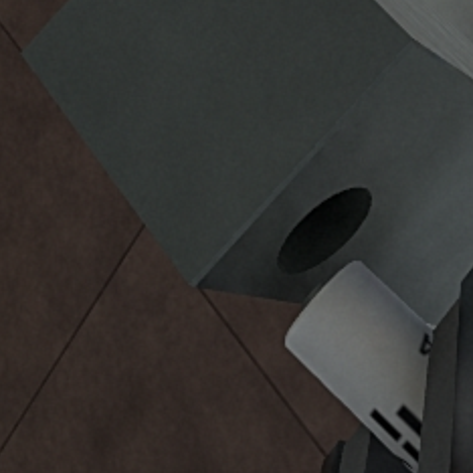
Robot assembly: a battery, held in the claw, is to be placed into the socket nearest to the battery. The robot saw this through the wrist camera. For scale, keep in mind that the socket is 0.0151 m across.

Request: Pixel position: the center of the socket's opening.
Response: (325, 231)
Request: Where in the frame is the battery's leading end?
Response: (313, 293)
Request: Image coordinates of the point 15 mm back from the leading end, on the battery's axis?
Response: (399, 376)
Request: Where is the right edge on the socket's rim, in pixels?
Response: (370, 192)
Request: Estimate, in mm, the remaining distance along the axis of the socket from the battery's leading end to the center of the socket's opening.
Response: 3.6 mm
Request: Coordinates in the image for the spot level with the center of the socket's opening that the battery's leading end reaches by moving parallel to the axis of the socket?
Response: (297, 273)
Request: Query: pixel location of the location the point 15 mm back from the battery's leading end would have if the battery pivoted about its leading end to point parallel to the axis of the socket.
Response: (385, 384)
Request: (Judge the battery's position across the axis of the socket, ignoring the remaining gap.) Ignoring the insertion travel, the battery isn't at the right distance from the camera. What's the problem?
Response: It's too far from the camera.
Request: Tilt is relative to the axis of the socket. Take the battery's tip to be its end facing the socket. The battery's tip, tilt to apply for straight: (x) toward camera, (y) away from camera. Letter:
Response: y
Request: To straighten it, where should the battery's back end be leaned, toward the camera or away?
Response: It should be leaned toward the camera.
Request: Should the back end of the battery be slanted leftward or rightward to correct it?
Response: It should be slanted leftward.
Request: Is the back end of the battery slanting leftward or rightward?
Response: It slants rightward.
